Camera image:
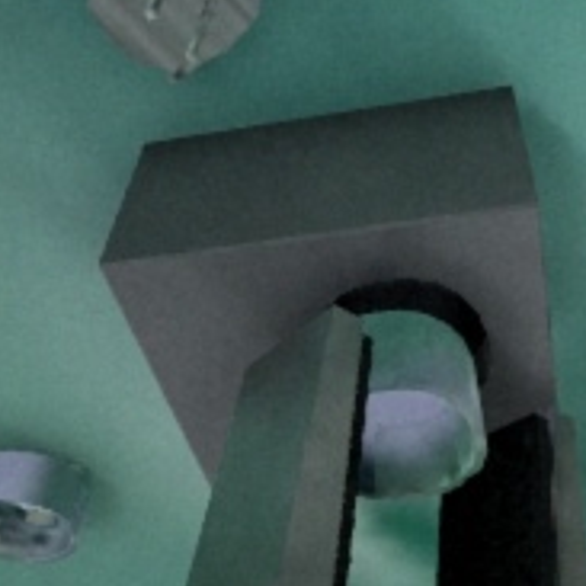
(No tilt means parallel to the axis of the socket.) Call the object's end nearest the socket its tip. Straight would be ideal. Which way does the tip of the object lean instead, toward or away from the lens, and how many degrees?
Toward the lens, 4°

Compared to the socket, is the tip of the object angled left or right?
Left.

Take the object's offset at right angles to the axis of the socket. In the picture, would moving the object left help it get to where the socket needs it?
No

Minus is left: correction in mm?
1.5 mm
